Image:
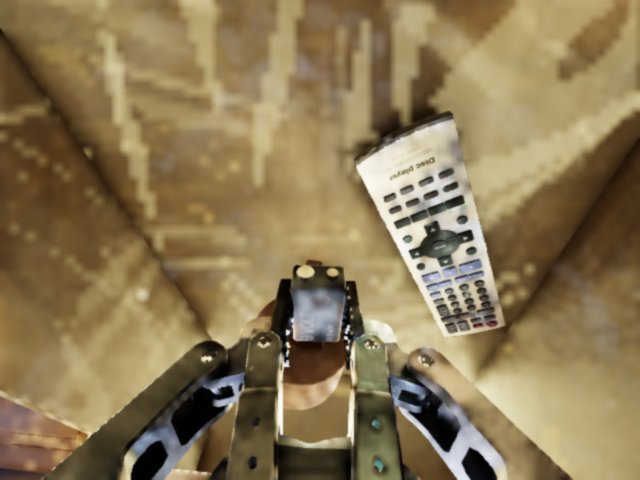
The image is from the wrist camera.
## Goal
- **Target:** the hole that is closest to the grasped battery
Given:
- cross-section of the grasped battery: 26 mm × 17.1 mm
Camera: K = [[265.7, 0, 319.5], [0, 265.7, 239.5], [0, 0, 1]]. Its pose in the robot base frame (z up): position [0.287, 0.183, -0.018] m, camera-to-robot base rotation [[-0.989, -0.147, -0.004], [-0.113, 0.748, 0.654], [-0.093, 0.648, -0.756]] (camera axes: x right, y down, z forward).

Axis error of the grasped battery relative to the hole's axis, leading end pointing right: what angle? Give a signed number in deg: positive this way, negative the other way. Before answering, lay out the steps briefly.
Leading end at (316, 329)
30 mm back along its center line: (317, 296)
If it were straight, that would be at (322, 298)
The difference has a component of 5.0 px left
At about 1.94 px/mm, that's 5.0 / 1.94 = 2.6 mm
Its tail end leans asin(2.6 / 30) = 5° that way, so its leading end points right
Answer: 5
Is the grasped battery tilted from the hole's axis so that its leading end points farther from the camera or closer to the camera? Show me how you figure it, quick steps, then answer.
If it were straight, the grasped battery would be seen about 31° from end-on
It's seen about 33° from end-on
Its tail end leans 33 - 31 = 2° farther from the camera, so its leading end points closer to the camera
Answer: Closer
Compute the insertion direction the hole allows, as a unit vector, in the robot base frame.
[0.00, 1.00, 0.00]
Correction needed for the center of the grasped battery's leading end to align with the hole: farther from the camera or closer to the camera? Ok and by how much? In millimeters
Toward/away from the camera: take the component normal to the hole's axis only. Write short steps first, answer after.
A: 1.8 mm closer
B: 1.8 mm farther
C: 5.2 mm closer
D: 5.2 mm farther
Leading end at (316, 329), hole at (303, 331)
Gap along the axis ≈ 8.5 mm
Pushed straight in, it lands at (315, 336)
Its miss has a component of 2.7 px closer to the camera
Scale that way ≈ 1.51 px/mm
Offset = 2.7 / 1.51 = 1.8 mm
Answer: B
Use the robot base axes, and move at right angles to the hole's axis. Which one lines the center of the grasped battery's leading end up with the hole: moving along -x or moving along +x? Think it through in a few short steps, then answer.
Move right ≈ -7.8 mm, along [-1.00, 0.00, 0.03]
Move farther from the camera ≈ 1.8 mm, along [-0.03, 0.00, -1.00]
x: -7.8 × -1.0 + 1.8 × -0.03 = 7.7 mm
Answer: +x
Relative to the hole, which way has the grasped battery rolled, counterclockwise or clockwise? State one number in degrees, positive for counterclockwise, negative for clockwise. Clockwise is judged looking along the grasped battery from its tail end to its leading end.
5
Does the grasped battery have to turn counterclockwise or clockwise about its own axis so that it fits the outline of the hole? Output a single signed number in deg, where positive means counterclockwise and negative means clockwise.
-5
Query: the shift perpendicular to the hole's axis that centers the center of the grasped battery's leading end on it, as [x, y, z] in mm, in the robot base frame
[7.7, 0.0, -2.0]
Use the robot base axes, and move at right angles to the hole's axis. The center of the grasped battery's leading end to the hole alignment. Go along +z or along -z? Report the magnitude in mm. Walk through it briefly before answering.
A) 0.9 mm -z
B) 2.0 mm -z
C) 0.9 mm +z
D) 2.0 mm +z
Move right ≈ -7.8 mm, along [-1.00, 0.00, 0.03]
Move farther from the camera ≈ 1.8 mm, along [-0.03, 0.00, -1.00]
z: -7.8 × 0.03 + 1.8 × -1.0 = -2.0 mm
Answer: B
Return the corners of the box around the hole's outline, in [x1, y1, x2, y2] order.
[277, 315, 326, 349]
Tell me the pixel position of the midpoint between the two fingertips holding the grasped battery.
(318, 294)
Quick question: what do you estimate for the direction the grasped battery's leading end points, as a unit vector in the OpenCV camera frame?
[-0.03, 0.78, 0.63]
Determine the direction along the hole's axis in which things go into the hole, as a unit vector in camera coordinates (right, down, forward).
[-0.11, 0.75, 0.65]
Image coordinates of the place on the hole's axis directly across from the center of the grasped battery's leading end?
(304, 324)
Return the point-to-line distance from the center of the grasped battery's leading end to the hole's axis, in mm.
8.0 mm
